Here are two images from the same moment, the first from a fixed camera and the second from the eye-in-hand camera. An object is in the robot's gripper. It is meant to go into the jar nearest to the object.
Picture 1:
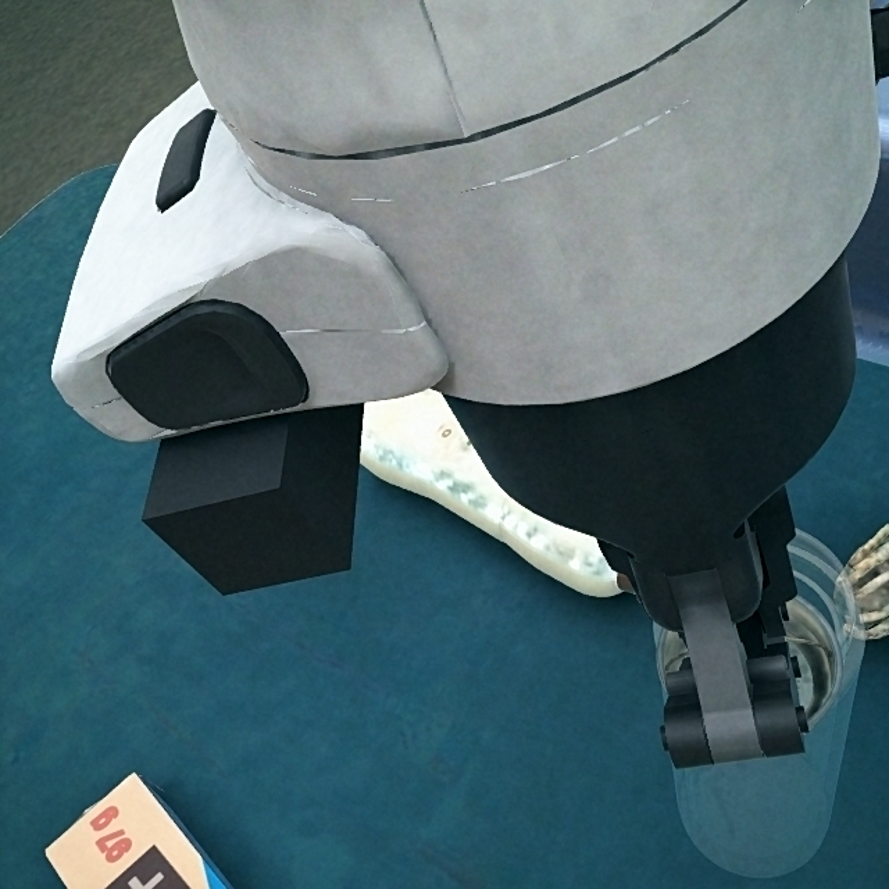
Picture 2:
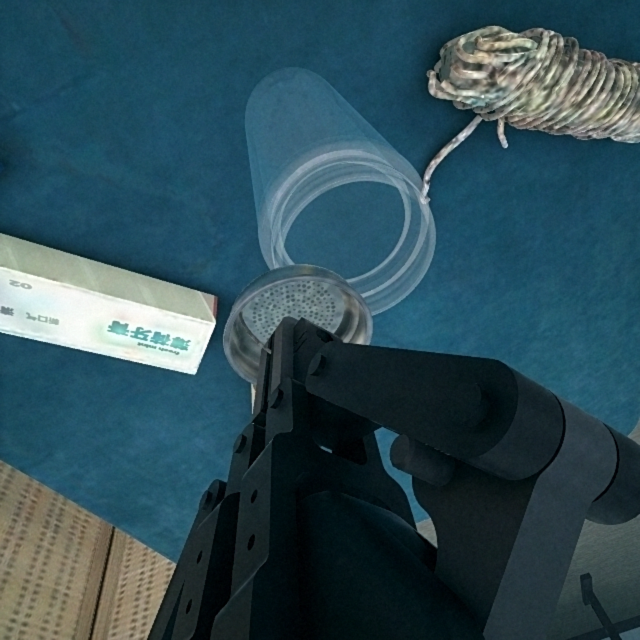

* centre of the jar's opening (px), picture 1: (757, 594)
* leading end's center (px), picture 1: (746, 679)
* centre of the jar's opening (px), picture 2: (357, 255)
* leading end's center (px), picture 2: (294, 313)
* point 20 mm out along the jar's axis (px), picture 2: (372, 286)
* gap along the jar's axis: 3.2 mm
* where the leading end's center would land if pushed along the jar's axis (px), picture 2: (293, 308)
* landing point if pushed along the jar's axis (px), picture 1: (746, 684)
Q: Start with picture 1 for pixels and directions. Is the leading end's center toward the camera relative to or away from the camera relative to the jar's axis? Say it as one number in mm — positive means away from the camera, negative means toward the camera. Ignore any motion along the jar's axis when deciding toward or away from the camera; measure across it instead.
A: -31.0
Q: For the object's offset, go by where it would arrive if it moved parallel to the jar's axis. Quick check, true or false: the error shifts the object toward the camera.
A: True
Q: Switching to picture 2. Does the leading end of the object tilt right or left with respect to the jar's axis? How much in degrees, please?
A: left, 1°
